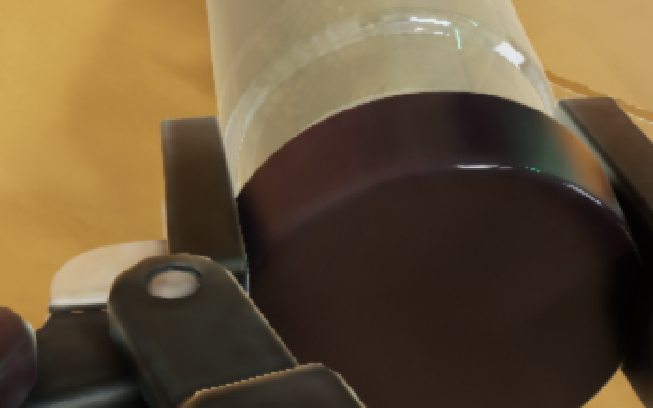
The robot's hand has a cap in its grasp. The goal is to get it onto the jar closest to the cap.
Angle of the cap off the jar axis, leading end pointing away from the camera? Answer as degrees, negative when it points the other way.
0
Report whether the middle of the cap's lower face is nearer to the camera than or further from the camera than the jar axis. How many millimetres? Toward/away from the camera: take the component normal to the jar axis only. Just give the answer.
Nearer, 2.7 mm
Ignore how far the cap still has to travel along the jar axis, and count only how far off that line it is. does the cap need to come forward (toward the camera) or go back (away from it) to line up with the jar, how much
back, 2.7 mm
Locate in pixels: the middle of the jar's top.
(410, 219)
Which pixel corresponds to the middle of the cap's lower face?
(416, 248)
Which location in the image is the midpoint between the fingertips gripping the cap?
(384, 176)
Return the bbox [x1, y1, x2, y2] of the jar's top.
[248, 89, 573, 334]
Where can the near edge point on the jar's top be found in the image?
(375, 93)
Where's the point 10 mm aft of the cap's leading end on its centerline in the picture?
(435, 316)
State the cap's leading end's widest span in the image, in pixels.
400 px
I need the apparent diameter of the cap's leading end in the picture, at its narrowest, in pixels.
290 px
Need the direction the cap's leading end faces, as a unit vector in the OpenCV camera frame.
[-0.08, -0.52, 0.85]
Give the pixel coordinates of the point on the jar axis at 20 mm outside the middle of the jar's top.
(446, 353)
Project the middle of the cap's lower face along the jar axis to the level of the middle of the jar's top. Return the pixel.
(404, 203)
